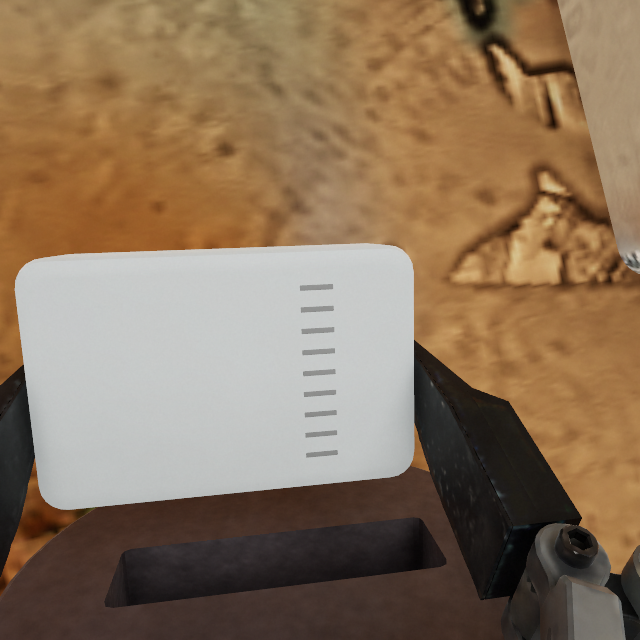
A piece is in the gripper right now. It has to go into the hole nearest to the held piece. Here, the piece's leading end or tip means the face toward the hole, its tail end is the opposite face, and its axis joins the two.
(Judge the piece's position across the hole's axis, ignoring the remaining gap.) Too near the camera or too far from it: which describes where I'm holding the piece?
Too near the camera.

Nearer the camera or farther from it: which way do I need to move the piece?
Farther from it.

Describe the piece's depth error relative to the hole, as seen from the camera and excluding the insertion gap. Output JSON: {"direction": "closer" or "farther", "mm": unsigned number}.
{"direction": "closer", "mm": 6.1}

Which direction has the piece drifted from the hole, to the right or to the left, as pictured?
It has drifted to the left.

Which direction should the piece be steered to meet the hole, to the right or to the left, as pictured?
It should be steered to the right.
